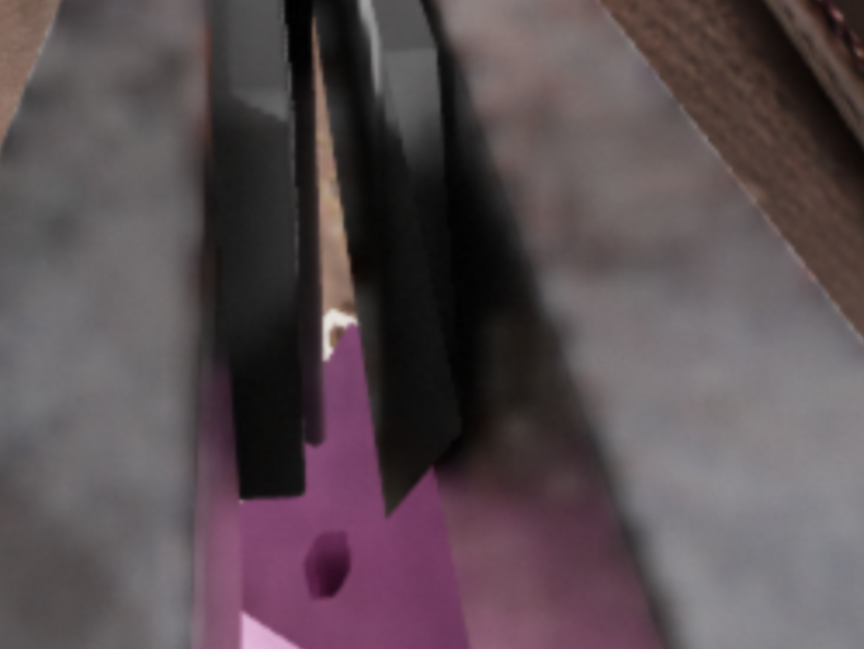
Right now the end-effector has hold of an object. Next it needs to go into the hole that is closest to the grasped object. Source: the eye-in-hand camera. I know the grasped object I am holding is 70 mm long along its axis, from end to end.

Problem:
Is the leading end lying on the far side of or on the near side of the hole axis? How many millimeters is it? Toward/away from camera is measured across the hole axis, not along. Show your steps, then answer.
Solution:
Leading end at (319, 441), hole at (328, 562)
Gap along the axis ≈ 10.5 mm
Pushed straight in, it lands at (325, 543)
Its miss has a component of 19.3 px to the far side
Scale that way ≈ 12.36 px/mm
Offset = 19.3 / 12.36 = 1.6 mm
So: Far side, 1.6 mm
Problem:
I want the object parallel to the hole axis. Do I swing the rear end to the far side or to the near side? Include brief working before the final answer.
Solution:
Leading end at (319, 441)
30 mm back along its center line: (295, 124)
If it were straight, that would be at (300, 117)
The difference has a component of 7.1 px to the near side
At about 7.54 px/mm, that's 7.1 / 7.54 = 0.9 mm
Its rear end leans asin(0.9 / 30) = 2° that way, so its leading end points to the far side
So: Far side
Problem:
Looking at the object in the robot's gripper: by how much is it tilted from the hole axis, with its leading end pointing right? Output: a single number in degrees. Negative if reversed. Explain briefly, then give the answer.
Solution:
Leading end at (319, 441)
30 mm back along its center line: (295, 124)
If it were straight, that would be at (300, 117)
The difference has a component of 5.6 px left
At about 13.11 px/mm, that's 5.6 / 13.11 = 0.4 mm
Its rear end leans asin(0.4 / 30) = 1° that way, so its leading end points right
So: 1
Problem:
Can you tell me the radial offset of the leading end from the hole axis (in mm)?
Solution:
1.6 mm
